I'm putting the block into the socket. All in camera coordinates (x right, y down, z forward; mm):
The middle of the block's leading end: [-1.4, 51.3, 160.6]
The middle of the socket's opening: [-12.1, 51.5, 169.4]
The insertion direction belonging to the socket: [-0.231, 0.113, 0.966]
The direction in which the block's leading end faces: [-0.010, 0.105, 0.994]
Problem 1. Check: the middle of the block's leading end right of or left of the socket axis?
Right

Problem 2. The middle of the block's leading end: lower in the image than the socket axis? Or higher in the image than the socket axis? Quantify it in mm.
Lower, 0.8 mm

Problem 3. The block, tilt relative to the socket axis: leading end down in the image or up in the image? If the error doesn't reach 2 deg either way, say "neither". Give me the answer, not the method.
neither

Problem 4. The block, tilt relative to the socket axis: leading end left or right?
Right
